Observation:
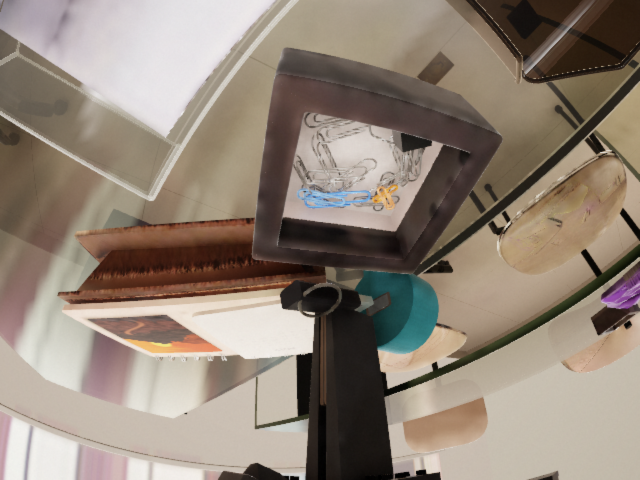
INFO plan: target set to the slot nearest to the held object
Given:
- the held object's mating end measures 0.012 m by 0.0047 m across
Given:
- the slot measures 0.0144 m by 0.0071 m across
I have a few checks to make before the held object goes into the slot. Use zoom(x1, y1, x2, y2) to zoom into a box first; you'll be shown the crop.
zoom(260, 240, 410, 390)
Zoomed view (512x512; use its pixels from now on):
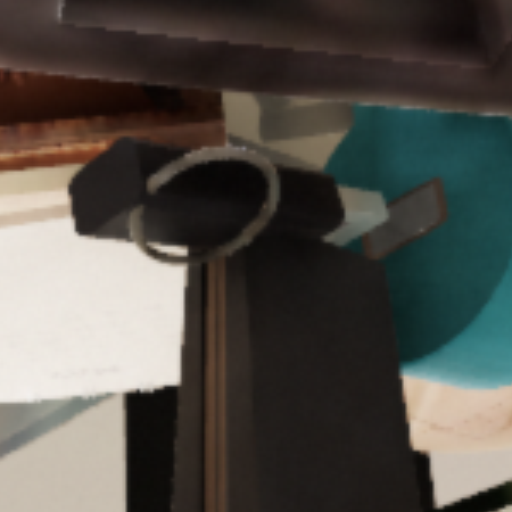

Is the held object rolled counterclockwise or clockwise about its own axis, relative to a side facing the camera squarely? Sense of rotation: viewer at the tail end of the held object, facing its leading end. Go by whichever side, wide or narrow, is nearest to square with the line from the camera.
counterclockwise

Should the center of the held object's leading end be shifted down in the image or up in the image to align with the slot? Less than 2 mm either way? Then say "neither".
up

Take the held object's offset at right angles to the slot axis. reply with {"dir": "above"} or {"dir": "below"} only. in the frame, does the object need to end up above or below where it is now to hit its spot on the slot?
{"dir": "above"}

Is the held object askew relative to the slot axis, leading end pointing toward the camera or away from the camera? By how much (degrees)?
away, 8.7°

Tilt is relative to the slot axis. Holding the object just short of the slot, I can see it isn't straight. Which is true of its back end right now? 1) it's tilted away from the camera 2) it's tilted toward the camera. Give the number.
2

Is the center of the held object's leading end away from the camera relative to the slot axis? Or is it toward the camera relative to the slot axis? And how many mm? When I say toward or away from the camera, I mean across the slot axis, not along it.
toward, 3 mm

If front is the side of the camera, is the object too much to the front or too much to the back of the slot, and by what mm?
Too much to the front, 3 mm.

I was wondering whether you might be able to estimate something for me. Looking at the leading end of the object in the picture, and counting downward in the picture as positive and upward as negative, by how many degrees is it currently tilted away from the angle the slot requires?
-8.7°

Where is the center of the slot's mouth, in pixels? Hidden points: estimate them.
(402, 220)

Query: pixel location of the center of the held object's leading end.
(355, 222)

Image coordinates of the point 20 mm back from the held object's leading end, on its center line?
(262, 210)

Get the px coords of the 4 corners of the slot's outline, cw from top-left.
(367, 219), (433, 181), (440, 221), (372, 257)

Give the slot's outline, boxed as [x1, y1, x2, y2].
[367, 181, 440, 257]

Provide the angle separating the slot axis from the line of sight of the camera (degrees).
44.8°

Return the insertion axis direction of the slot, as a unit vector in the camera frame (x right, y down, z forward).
[0.77, 0.39, 0.50]

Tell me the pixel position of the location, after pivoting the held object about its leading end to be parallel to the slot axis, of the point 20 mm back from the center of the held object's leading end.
(256, 183)

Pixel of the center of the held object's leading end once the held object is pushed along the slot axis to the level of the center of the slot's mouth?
(408, 242)

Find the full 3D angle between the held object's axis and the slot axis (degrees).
12.3°
